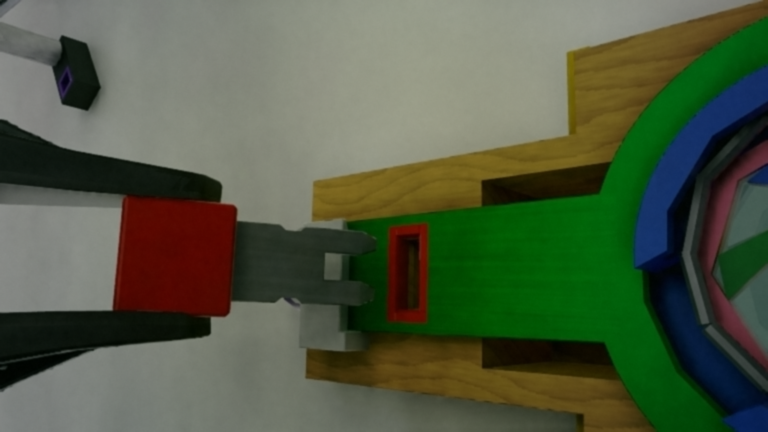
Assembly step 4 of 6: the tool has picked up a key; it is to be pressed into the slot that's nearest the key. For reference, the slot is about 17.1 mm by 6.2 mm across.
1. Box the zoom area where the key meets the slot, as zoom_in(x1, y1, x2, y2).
zoom_in(120, 12, 540, 432)
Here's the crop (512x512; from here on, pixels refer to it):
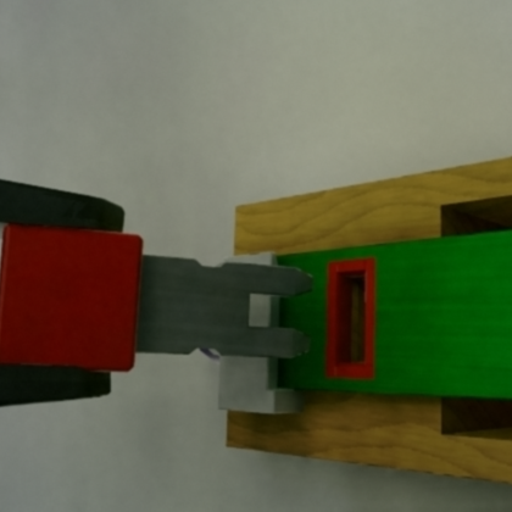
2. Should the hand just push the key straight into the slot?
No. Swing the key's back end 2° up in the image and 25° toward the camera, pivoting on its leading end. Roll it 3° counterclockwise, as seen from its back end. Then slide it straight in.
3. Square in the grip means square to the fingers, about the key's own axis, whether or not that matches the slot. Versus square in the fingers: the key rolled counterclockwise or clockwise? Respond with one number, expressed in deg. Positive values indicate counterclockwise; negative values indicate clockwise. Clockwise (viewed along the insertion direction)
-2
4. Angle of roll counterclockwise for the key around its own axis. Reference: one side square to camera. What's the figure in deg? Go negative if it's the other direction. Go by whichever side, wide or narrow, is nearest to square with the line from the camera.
1
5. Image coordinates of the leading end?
[309, 313]
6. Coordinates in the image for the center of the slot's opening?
[350, 318]
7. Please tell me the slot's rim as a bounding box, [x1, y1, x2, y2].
[336, 272, 364, 364]
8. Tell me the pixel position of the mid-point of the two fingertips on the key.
[65, 296]
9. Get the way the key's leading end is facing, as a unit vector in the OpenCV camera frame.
[0.91, 0.09, 0.40]
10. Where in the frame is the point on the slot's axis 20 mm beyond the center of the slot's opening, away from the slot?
[277, 311]
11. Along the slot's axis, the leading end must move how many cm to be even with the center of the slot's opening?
1.21 cm
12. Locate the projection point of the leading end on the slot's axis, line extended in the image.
[308, 314]
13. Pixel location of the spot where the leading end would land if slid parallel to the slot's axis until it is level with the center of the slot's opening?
[351, 317]
